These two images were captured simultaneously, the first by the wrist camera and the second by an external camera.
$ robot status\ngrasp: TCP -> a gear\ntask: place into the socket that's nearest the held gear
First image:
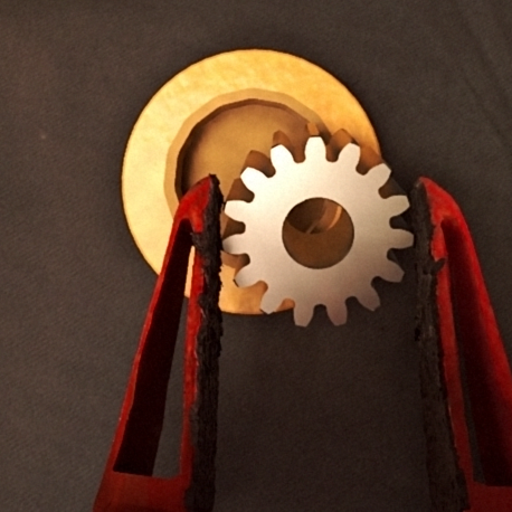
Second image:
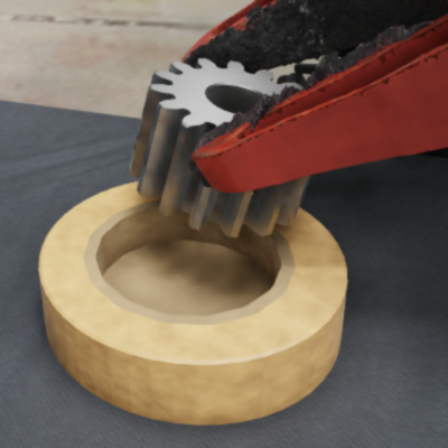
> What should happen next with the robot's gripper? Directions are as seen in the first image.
Swing the gear's tail end 13.0° toward the top of the picture, pivoting on its leading end. Shift the gear 1.5 cm to the left and 0.7 cm toward the top of the picture. Then guide it straight in.
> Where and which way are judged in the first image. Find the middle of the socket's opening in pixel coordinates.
(253,176)
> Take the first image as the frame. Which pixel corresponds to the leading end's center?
(312,204)
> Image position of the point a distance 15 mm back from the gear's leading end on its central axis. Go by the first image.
(315,220)
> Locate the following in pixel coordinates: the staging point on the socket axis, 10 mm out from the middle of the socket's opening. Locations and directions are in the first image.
(252,175)
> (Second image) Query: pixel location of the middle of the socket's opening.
(186,255)
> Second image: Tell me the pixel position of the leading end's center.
(212,185)
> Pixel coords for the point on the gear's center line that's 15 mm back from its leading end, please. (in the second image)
(227,135)
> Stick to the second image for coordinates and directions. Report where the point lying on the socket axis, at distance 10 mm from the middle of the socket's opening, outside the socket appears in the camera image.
(185,221)
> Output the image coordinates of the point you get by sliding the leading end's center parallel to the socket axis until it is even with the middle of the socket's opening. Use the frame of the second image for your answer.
(212,217)
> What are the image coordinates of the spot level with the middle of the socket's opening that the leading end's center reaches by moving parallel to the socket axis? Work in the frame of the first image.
(309,204)
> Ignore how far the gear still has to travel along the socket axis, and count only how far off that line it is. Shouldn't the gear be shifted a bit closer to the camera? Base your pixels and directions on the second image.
Yes
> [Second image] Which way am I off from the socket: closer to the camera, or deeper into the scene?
Deeper into the scene.
